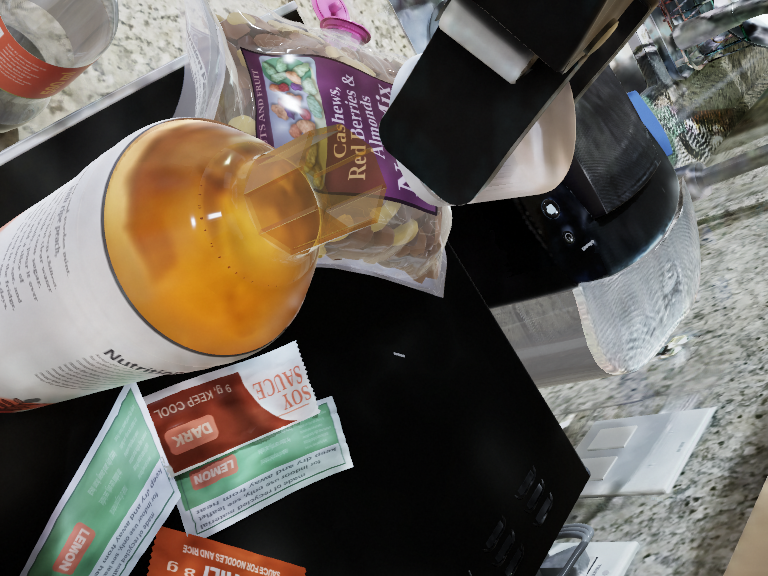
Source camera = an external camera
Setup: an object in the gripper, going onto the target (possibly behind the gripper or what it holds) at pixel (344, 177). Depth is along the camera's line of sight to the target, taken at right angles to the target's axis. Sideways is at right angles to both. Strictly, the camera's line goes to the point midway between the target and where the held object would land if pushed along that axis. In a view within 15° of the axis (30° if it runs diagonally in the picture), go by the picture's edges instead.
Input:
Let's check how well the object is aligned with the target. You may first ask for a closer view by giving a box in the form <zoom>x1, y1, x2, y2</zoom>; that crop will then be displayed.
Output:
<zoom>200, 0, 550, 350</zoom>
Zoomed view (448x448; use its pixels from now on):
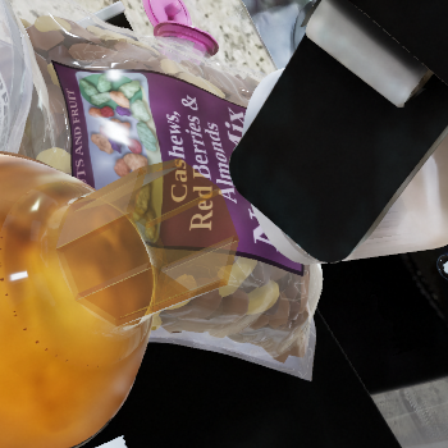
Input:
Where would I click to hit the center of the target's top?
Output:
[185, 227]
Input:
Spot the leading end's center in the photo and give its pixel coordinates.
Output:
[300, 167]
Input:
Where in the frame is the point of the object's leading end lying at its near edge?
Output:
[246, 194]
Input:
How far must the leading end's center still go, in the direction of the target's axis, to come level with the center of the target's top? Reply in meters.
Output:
0.0288 m
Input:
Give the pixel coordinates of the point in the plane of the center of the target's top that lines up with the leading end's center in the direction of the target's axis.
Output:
[181, 223]
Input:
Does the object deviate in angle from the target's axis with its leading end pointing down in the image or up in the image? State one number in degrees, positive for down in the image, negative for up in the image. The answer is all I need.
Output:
-12
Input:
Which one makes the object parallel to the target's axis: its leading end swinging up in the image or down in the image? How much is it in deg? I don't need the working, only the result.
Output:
12° down
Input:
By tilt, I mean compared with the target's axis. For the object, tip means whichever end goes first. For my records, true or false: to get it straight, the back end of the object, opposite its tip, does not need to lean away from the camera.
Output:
True
